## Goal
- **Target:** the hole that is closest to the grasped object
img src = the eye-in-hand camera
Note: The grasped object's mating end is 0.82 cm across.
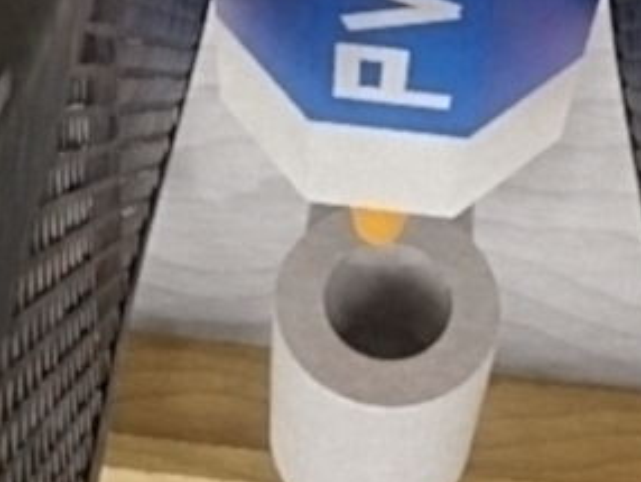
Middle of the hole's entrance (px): (388, 300)
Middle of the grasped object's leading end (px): (378, 222)
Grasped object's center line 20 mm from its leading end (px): (391, 108)
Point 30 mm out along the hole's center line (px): (414, 116)
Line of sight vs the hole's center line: 28 deg
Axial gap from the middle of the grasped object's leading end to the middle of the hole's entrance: 11.7 mm
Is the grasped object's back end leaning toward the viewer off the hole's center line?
Yes
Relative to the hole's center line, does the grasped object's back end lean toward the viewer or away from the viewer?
Toward
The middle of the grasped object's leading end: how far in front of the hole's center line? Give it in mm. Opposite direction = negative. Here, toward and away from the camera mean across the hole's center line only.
-1.0
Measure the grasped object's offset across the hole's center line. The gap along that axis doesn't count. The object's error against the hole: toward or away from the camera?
Away
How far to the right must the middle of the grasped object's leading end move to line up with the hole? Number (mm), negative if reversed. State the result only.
1.7
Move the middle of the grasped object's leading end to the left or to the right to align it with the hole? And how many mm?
Right, 1.7 mm
